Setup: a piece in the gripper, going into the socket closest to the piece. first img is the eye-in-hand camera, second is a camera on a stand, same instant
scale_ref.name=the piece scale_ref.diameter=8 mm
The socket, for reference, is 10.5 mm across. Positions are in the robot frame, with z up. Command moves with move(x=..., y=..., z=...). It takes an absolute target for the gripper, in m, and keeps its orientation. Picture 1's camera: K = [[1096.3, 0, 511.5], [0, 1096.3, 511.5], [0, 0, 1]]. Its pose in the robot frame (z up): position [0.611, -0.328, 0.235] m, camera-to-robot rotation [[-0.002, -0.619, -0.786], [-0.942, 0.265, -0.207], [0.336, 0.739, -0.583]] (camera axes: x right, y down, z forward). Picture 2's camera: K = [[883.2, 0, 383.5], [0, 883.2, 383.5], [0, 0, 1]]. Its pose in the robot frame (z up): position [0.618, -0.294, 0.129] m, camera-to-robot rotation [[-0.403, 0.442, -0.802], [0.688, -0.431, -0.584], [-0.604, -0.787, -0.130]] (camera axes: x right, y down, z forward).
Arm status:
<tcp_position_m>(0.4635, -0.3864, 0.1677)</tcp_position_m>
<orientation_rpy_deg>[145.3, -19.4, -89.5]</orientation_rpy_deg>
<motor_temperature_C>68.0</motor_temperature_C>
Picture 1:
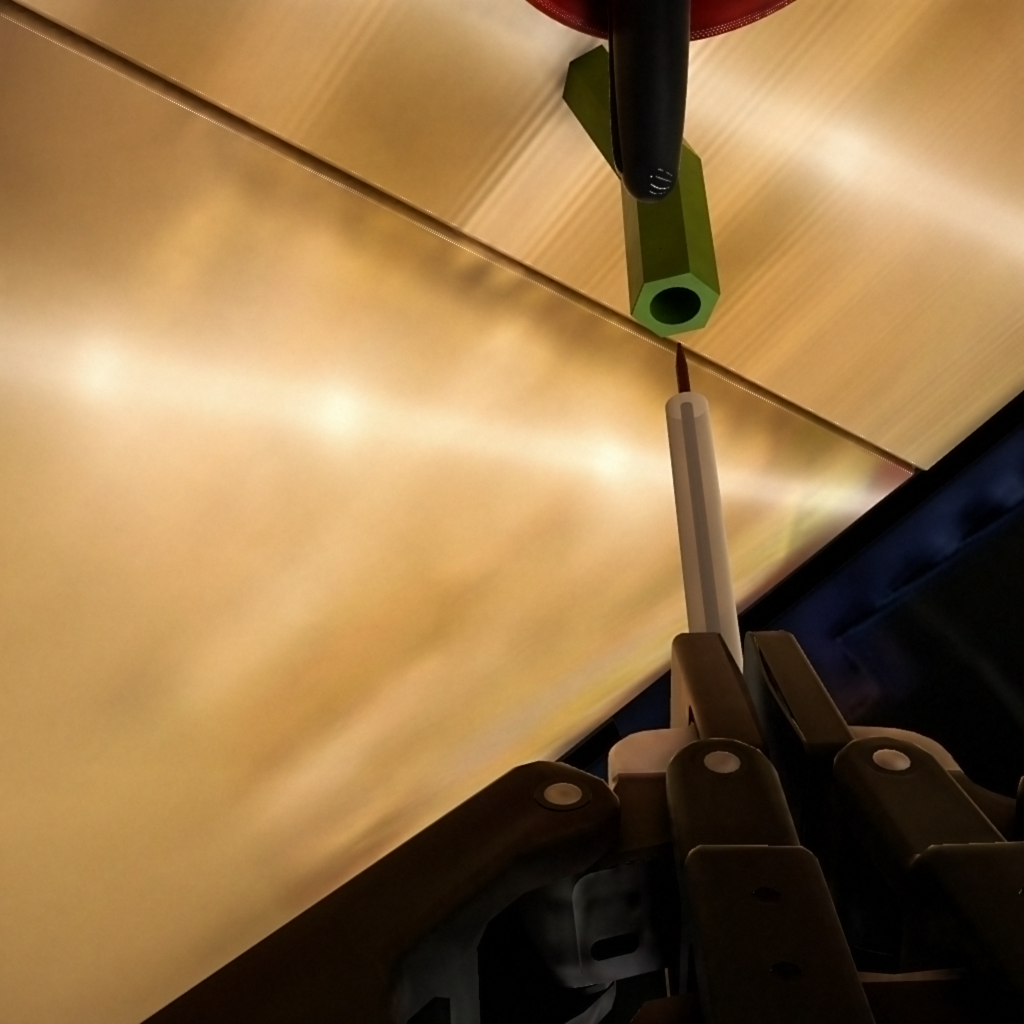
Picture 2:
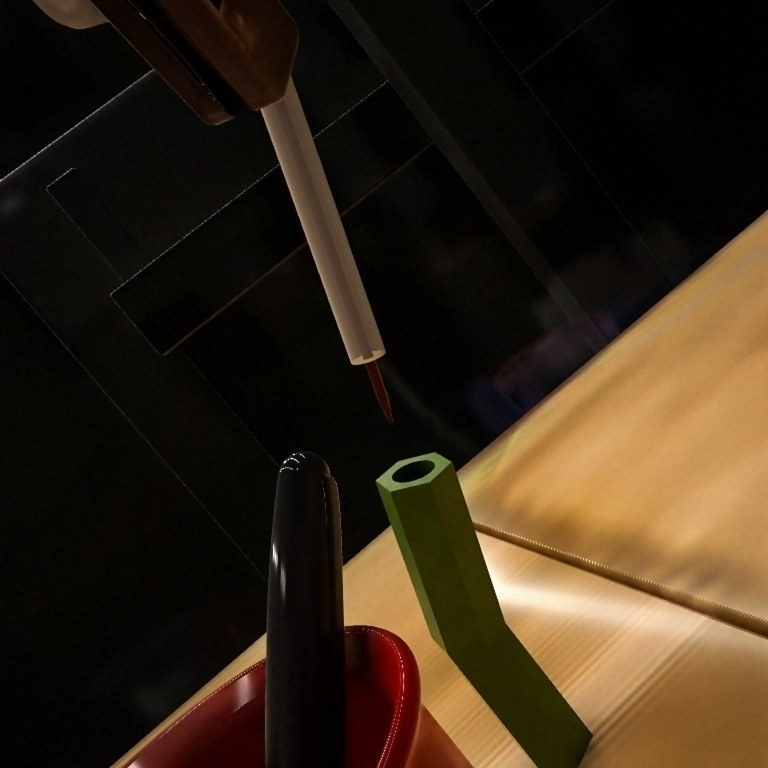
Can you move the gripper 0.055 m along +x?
move(x=0.5185, y=-0.3864, z=0.1677)
